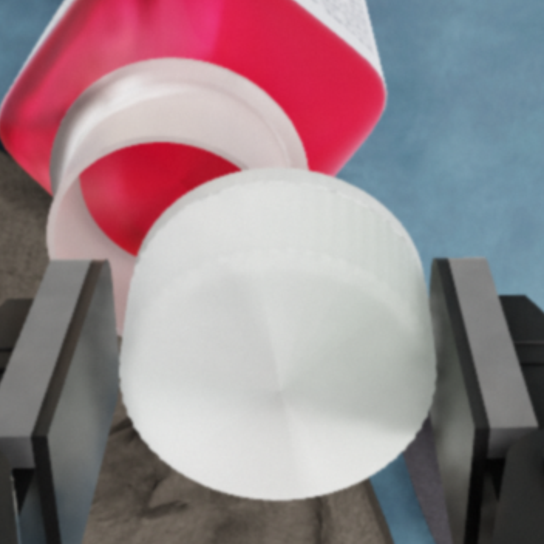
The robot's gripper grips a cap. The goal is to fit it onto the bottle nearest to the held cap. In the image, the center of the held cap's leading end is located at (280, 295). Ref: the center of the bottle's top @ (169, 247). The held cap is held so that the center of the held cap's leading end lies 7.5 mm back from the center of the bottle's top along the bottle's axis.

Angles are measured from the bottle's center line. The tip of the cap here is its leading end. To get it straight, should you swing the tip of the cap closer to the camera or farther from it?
farther
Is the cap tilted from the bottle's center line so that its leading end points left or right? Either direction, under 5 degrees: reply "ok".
ok
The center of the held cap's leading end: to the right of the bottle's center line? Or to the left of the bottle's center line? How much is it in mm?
Right, 16.3 mm
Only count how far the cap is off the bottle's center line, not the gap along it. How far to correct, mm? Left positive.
16.3 mm
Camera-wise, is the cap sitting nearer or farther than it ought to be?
farther
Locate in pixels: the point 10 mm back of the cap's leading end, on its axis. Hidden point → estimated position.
(279, 339)
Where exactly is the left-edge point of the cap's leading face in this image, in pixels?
(130, 281)
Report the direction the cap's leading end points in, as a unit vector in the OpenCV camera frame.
[-0.08, -0.50, 0.86]
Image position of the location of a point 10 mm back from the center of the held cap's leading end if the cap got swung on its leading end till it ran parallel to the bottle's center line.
(279, 335)
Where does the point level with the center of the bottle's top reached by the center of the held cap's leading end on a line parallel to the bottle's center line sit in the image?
(281, 268)
